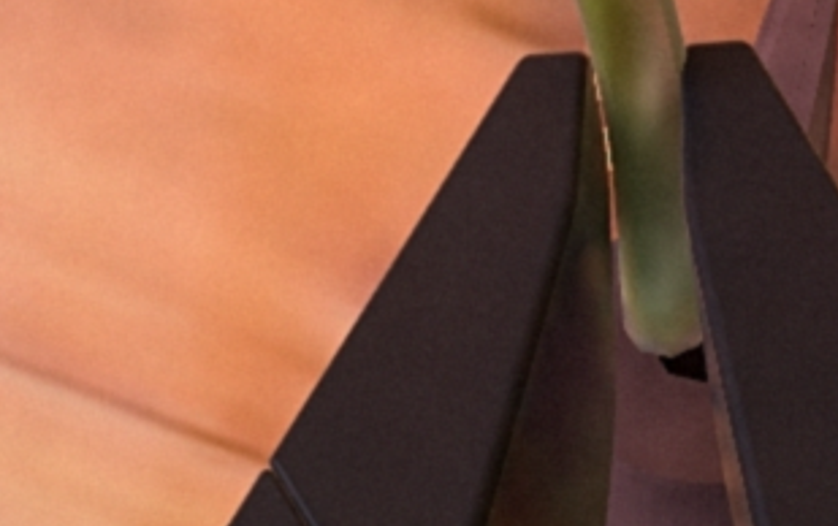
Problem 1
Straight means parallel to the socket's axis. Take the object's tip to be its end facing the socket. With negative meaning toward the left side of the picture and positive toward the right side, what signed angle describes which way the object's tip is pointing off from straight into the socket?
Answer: +7°
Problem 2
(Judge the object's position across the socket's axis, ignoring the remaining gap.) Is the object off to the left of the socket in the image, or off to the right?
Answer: It's off to the left.
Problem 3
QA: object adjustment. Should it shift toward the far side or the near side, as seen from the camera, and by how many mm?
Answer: Far side, 4.1 mm
